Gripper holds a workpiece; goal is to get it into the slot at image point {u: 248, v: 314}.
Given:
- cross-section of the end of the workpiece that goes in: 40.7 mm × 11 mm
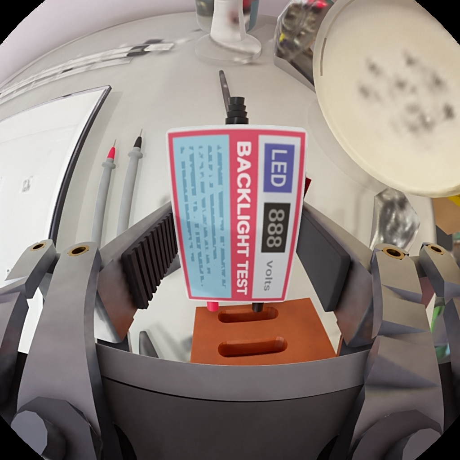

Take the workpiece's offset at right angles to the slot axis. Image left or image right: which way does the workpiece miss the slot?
Image left
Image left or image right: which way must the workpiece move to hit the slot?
Image right
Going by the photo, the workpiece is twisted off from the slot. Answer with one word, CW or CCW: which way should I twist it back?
CCW
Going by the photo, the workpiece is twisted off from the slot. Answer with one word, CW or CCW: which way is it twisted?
CW
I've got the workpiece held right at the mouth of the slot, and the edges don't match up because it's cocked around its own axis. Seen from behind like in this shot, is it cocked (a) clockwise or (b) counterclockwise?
a
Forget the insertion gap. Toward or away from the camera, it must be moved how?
Toward the camera
